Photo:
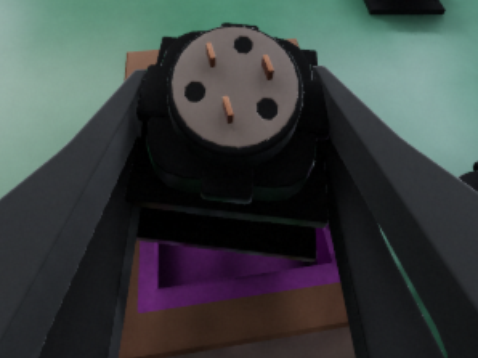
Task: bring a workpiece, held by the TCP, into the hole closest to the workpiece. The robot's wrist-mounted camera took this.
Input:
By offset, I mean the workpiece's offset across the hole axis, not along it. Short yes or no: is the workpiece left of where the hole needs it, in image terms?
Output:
Yes
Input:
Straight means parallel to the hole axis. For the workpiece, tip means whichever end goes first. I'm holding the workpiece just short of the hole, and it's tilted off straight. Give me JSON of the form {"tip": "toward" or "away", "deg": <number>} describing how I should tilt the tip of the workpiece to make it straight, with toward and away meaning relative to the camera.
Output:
{"tip": "toward", "deg": 10}
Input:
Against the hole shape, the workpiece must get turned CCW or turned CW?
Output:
CCW
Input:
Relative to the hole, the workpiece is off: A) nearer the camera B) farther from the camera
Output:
A
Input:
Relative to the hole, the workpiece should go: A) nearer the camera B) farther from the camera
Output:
B
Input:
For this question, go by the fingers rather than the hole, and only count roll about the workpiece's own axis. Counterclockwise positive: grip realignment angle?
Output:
+7°
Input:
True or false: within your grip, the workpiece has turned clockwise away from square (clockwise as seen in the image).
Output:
True
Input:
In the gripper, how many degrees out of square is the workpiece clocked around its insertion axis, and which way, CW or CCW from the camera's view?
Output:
7° CW
